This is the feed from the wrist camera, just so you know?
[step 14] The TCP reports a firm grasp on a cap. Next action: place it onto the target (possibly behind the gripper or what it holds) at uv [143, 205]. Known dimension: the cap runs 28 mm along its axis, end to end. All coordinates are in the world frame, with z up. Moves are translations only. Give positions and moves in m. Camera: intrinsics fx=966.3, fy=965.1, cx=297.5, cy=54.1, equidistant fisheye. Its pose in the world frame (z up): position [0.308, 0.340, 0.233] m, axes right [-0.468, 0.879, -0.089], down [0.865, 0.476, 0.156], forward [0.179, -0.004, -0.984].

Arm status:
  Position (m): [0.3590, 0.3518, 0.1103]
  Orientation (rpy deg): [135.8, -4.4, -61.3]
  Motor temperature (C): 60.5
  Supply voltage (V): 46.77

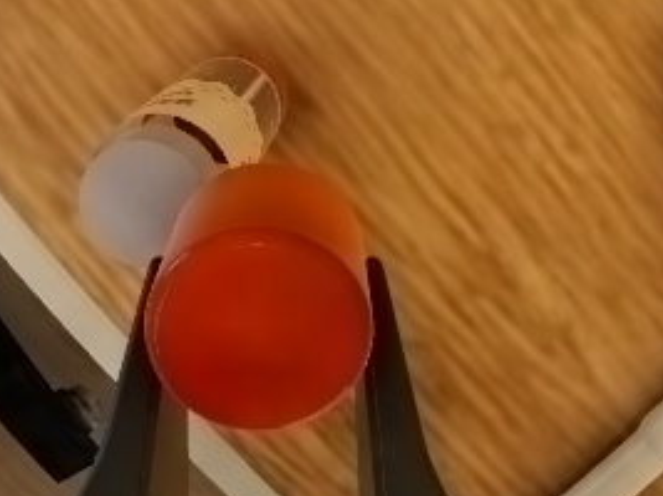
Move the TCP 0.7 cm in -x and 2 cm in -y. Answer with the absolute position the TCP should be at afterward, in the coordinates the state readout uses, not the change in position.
[0.3520, 0.3318, 0.1103]
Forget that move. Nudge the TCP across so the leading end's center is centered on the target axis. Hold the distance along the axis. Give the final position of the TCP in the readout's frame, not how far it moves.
[0.3689, 0.3320, 0.1103]
